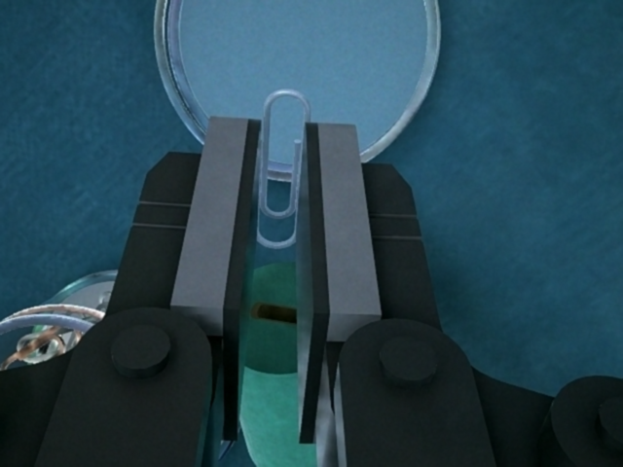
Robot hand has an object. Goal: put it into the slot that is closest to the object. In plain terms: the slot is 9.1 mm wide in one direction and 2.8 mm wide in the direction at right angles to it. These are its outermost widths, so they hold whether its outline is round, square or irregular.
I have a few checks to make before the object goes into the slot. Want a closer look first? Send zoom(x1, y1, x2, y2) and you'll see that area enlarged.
zoom(110, 50, 450, 390)
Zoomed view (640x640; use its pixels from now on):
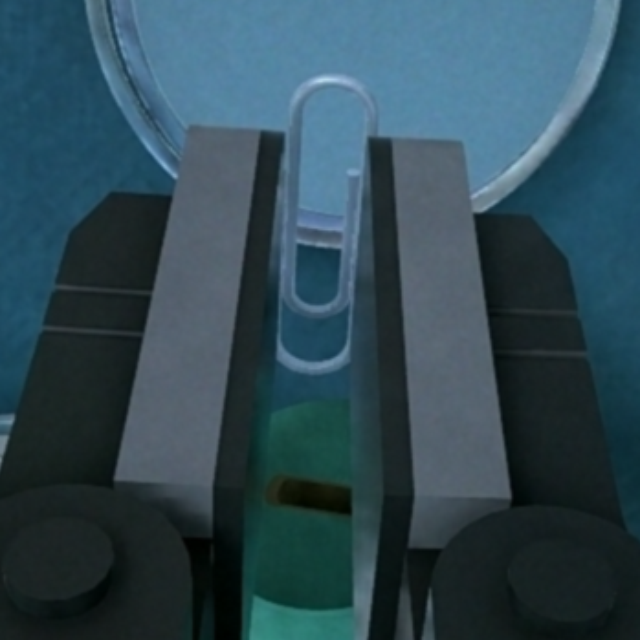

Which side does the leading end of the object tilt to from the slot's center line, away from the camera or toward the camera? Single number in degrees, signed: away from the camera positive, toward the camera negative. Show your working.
Leading end at (311, 372)
20 mm back along its center line: (323, 170)
If it were straight, that would be at (283, 188)
The difference has a component of 16.1 px away from the camera
At about 8.98 px/mm, that's 16.1 / 8.98 = 1.8 mm
Its back end leans asin(1.8 / 20) = 5° that way, so its leading end points toward the camera
So: -5

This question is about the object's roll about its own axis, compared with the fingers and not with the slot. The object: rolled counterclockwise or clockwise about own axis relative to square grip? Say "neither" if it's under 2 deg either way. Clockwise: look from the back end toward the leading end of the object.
neither

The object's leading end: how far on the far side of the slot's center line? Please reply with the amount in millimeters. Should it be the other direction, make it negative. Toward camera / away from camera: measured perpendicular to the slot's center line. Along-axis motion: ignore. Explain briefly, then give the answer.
Leading end at (311, 372), slot at (329, 498)
Gap along the axis ≈ 11.8 mm
Pushed straight in, it lands at (325, 460)
Its miss has a component of 37.8 px away from the camera
Scale that way ≈ 9.09 px/mm
Offset = 37.8 / 9.09 = 4.2 mm
So: 4.2

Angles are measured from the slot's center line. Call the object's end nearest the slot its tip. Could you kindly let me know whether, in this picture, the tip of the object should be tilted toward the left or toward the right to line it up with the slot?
The tip should be tilted toward the right.

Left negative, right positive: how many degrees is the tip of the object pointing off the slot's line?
-9°

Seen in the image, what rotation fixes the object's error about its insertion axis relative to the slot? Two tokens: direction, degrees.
clockwise 13

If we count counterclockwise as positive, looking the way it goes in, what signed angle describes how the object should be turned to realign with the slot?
-13°
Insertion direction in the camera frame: [0.07, 0.68, 0.73]
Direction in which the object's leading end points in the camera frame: [-0.07, 0.75, 0.65]
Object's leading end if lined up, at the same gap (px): (315, 410)
